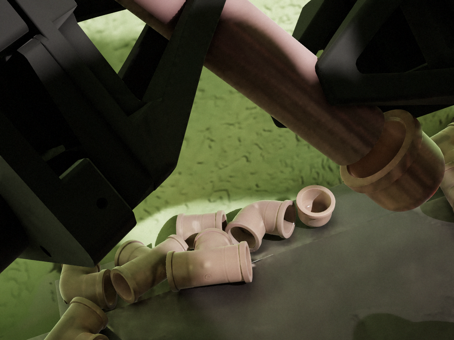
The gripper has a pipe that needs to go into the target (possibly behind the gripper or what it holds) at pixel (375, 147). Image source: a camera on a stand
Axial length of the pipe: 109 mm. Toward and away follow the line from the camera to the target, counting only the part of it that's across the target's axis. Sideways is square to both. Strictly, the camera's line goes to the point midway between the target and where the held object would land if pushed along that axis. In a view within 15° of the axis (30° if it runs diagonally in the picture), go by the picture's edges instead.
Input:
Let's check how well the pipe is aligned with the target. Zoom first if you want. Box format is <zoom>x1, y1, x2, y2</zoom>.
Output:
<zoom>160, 0, 430, 270</zoom>
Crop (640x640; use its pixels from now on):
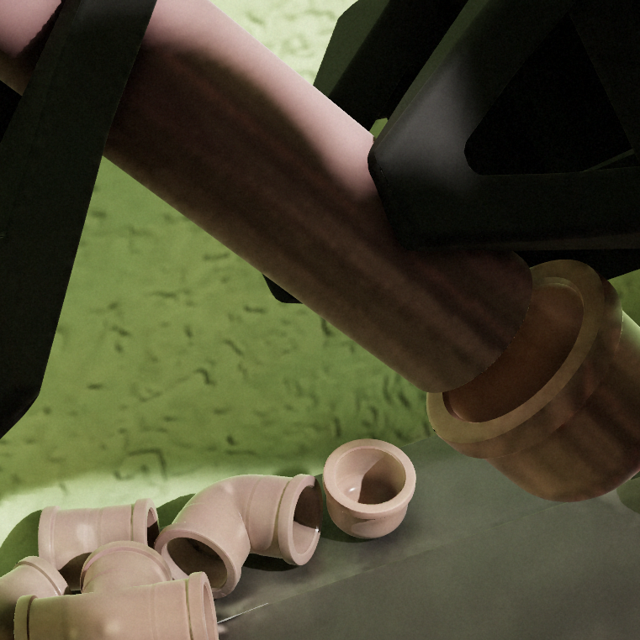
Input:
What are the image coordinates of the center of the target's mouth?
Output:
[510, 349]
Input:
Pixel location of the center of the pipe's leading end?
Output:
[468, 323]
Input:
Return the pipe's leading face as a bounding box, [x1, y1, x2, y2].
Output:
[407, 254, 533, 393]
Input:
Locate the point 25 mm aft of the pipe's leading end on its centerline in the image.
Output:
[358, 237]
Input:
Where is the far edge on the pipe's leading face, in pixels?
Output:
[436, 295]
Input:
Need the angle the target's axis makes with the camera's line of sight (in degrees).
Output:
58
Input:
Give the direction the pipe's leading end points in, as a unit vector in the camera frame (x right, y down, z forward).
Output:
[0.76, 0.50, 0.42]
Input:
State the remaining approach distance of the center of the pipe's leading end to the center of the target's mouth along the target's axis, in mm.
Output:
9.9 mm
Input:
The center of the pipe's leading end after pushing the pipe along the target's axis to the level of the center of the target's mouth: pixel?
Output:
[508, 358]
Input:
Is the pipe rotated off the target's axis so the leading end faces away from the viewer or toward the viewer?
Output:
away
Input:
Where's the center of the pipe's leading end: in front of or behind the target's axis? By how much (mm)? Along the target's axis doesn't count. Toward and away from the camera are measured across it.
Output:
1.5 mm in front
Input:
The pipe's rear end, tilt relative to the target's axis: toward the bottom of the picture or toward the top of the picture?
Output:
down
